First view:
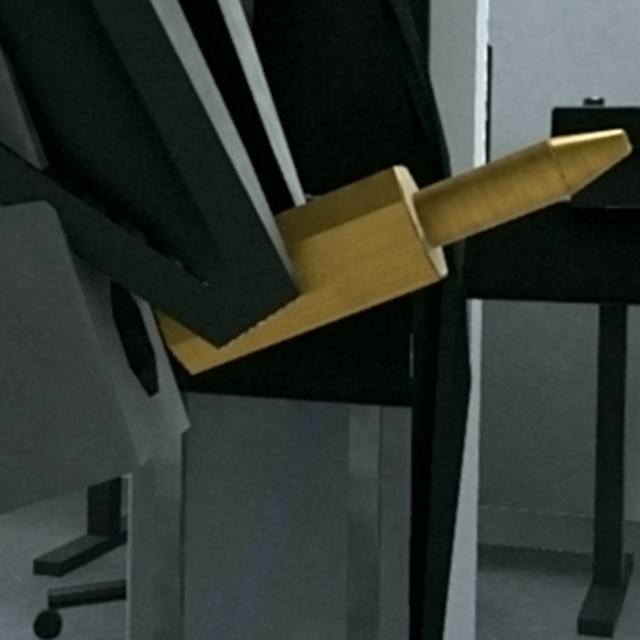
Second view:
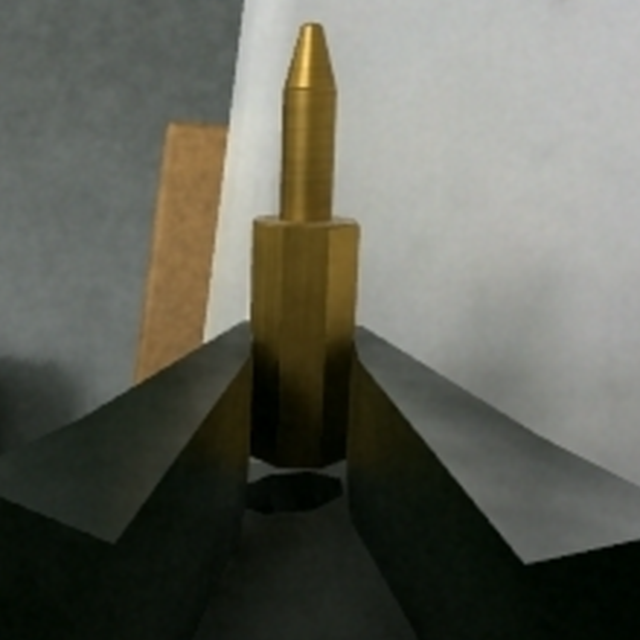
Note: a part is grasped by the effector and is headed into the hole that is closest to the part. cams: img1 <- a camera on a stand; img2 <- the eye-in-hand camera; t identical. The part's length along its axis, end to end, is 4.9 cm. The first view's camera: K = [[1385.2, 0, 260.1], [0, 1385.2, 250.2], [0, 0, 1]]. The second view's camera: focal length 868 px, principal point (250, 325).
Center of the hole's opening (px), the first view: (134, 336)
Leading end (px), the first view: (176, 318)
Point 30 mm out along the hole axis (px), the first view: (402, 245)
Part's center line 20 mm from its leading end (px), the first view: (350, 249)
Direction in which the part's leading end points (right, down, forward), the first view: [-0.90, 0.36, 0.26]
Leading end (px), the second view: (297, 450)
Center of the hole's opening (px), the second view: (289, 491)
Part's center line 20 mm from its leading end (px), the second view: (303, 288)
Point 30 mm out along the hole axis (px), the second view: (262, 248)
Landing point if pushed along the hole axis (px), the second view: (302, 491)
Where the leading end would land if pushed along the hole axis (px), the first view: (130, 334)

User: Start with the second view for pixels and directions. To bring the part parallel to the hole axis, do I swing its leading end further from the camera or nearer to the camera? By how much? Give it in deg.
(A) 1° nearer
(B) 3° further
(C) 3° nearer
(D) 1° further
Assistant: C

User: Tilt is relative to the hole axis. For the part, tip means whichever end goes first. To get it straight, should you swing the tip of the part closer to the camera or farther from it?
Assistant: closer

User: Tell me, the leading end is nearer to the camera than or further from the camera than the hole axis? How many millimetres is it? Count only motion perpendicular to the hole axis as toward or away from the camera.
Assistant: 0 mm

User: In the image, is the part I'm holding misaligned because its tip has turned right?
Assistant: No

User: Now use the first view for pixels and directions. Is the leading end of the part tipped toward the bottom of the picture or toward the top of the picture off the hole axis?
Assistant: Down
